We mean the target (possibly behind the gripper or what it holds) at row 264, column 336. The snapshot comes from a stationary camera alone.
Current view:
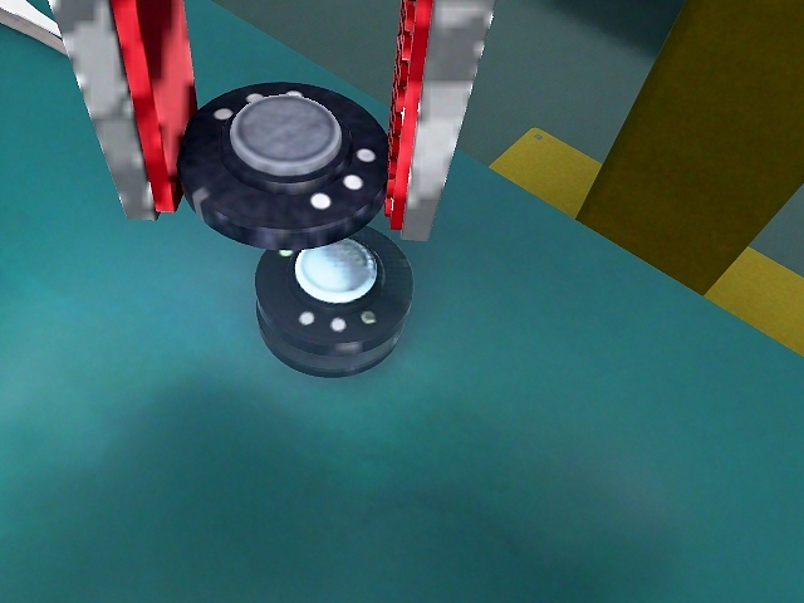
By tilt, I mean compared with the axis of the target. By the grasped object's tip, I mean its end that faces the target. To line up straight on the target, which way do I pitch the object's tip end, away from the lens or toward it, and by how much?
Toward the lens, 2°

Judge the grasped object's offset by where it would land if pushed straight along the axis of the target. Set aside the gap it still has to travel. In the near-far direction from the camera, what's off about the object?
It's too near the camera.

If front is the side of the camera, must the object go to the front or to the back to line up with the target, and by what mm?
To the back, 3.2 mm.

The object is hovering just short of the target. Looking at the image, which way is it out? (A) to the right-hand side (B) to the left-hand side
B

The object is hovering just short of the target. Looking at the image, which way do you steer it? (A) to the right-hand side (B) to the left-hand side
A
